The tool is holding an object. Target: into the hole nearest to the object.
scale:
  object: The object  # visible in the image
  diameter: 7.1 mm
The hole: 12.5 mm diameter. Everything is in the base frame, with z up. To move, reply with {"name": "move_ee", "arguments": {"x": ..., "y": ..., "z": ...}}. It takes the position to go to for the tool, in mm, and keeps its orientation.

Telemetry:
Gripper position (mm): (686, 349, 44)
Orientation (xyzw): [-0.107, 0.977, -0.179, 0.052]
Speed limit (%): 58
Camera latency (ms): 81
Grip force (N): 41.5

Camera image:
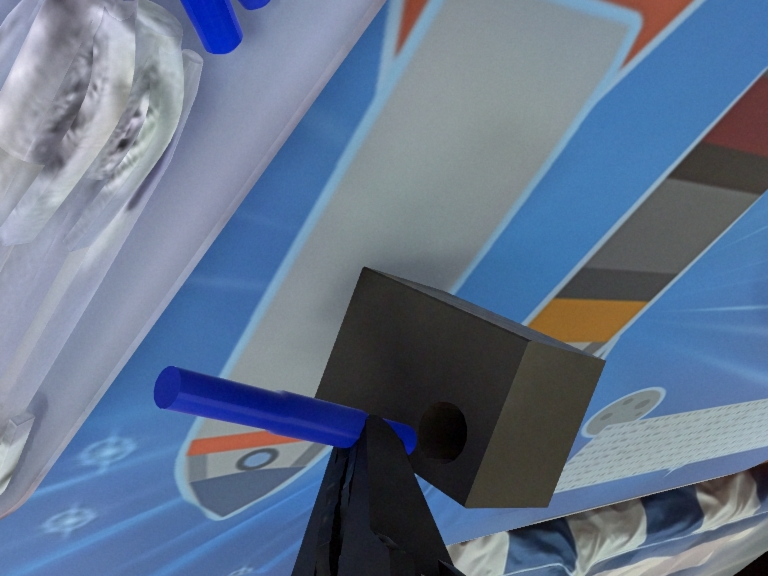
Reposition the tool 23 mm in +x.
{"name": "move_ee", "arguments": {"x": 709, "y": 349, "z": 44}}
